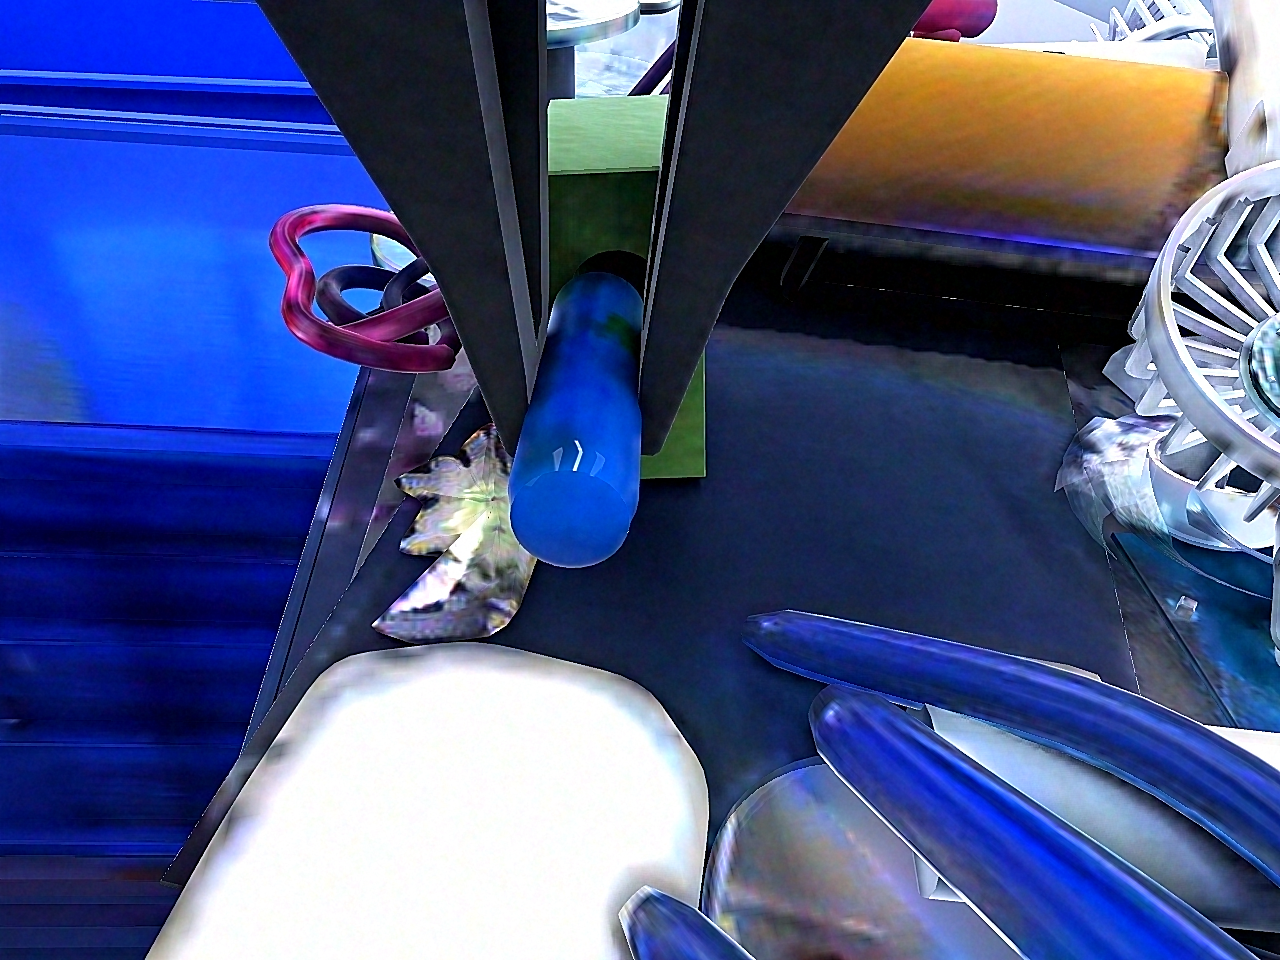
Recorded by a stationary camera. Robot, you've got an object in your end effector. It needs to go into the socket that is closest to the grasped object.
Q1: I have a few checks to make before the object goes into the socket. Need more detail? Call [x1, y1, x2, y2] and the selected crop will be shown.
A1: [450, 170, 850, 570]
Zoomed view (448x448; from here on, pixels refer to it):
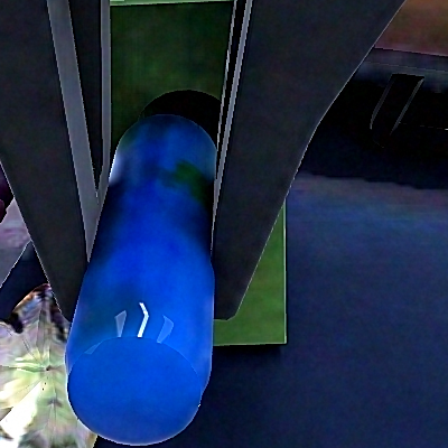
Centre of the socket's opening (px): (187, 141)
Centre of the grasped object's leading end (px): (167, 158)
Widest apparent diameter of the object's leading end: 101 px
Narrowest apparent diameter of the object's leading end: 93 px
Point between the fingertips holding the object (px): (153, 295)
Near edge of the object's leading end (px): (171, 110)
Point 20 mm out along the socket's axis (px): (182, 212)
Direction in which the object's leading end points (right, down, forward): [0.02, -0.54, 0.84]
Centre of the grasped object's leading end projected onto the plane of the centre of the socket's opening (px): (168, 152)

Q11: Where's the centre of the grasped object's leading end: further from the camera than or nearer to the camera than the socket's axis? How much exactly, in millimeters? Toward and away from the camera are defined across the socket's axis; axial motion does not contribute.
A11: Further, 2.0 mm

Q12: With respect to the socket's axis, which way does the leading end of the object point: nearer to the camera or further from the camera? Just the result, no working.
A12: Further

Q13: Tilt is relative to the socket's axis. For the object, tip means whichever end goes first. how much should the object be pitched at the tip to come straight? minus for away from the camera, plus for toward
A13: +4°

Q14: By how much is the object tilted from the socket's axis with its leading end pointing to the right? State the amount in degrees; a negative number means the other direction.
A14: 1
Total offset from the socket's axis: 3.2 mm
